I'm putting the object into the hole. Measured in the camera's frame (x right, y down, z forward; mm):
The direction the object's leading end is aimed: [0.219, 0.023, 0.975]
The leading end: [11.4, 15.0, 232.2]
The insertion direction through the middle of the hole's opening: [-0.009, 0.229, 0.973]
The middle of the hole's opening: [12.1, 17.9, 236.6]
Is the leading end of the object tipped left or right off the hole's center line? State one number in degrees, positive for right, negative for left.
+13
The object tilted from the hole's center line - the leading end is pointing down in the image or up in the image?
Up
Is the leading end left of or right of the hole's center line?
Left
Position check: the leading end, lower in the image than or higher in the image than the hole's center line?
Higher
